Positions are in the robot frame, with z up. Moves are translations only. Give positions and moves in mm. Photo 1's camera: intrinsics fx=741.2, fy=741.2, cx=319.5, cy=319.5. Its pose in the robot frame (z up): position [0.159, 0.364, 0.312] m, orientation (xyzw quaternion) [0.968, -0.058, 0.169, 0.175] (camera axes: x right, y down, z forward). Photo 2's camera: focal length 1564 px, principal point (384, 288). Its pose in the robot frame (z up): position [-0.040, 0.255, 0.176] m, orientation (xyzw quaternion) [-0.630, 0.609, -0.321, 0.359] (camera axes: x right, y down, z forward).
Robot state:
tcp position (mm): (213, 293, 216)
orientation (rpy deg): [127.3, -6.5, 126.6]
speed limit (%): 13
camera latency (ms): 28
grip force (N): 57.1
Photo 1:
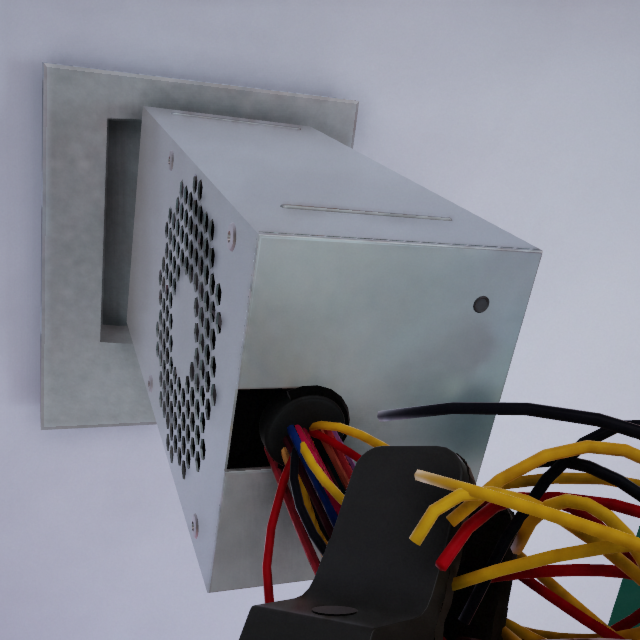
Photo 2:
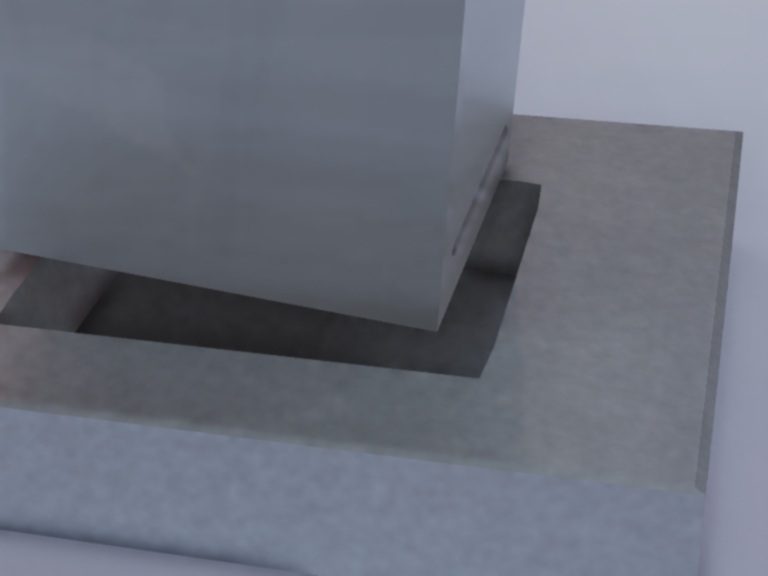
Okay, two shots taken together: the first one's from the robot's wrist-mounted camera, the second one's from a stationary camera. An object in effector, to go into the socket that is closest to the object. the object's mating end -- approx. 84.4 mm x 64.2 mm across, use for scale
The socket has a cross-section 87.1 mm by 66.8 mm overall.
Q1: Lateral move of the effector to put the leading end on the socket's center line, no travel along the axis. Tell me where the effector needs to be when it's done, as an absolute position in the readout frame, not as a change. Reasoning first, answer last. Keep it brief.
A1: Now at (213, 293, 216)
Move by (-10, -5, 0)
x: 213 - 10 = 203
y: 293 - 5 = 288
z: 216 + 0 = 216
Final answer: (203, 288, 216)
